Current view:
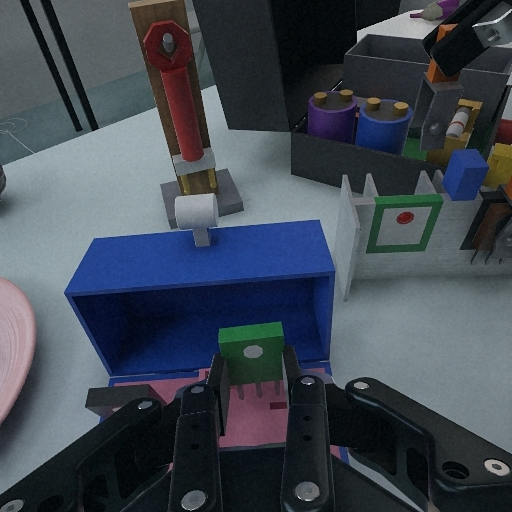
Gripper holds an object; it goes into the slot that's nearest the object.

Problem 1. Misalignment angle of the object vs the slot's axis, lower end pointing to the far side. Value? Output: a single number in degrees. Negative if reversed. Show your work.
Lower end at (260, 397)
50 mm back along its center line: (251, 337)
If it were straight, that would be at (253, 353)
The difference has a component of 17.3 px to the far side
At about 1.93 px/mm, that's 17.3 / 1.93 = 9.0 mm
Its tail end leans asin(9.0 / 50) = 10° that way, so its lower end points to the near side
So: -10

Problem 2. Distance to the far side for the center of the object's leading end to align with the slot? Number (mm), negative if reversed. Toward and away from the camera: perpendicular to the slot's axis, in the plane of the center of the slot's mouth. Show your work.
Lower end at (260, 397), slot at (291, 404)
Gap along the axis ≈ 8.0 mm
Pushed straight in, it lands at (261, 402)
Its miss has a component of 4.1 px to the far side
Scale that way ≈ 1.77 px/mm
Offset = 4.1 / 1.77 = 2.3 mm
So: -2.3

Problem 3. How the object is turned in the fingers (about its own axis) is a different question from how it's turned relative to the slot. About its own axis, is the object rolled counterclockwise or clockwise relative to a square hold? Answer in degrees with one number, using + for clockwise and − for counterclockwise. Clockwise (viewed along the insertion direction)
-2
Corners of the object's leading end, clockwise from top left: (240, 398), (279, 393), (279, 396), (240, 401)
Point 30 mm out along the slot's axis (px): (291, 381)
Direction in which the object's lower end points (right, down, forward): [0.09, 0.80, 0.60]
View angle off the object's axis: 32°
